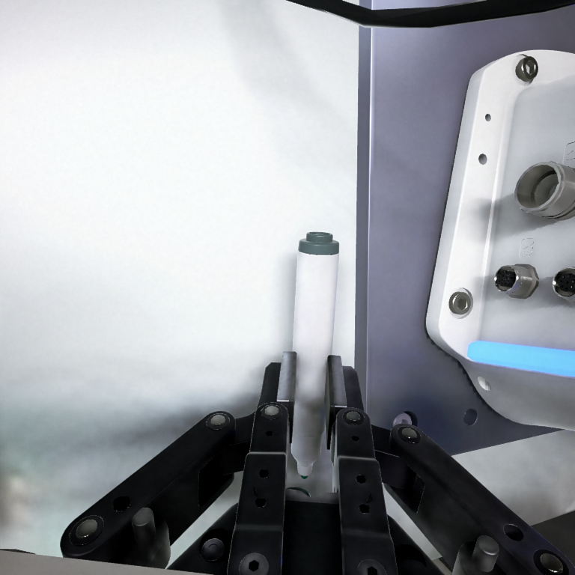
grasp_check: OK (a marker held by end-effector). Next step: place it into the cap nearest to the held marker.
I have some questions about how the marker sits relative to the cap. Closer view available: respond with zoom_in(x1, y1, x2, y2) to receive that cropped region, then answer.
zoom_in(250, 410, 350, 510)
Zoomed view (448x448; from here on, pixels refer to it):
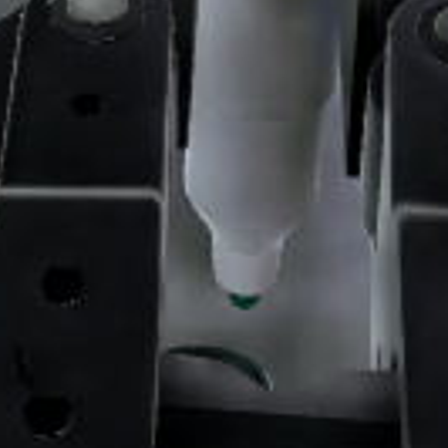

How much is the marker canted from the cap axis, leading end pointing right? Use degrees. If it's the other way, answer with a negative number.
-4

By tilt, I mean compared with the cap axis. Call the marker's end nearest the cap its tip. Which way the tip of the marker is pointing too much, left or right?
It points too much to the left.

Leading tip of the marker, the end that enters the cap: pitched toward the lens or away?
Away

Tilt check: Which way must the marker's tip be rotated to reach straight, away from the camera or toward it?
The tip must be rotated 11° toward the camera.

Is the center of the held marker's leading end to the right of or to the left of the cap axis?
Right

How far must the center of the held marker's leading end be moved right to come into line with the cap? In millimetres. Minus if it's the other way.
-5

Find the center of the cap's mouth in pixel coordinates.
(198, 387)

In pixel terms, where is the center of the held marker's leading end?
(243, 304)

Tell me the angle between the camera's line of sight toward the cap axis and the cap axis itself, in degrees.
58°

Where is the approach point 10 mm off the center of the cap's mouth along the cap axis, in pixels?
(196, 303)

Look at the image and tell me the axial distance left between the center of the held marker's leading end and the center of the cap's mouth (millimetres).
10 mm

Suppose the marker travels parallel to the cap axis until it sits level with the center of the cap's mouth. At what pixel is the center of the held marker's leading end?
(245, 387)

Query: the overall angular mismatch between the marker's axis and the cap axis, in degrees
11°
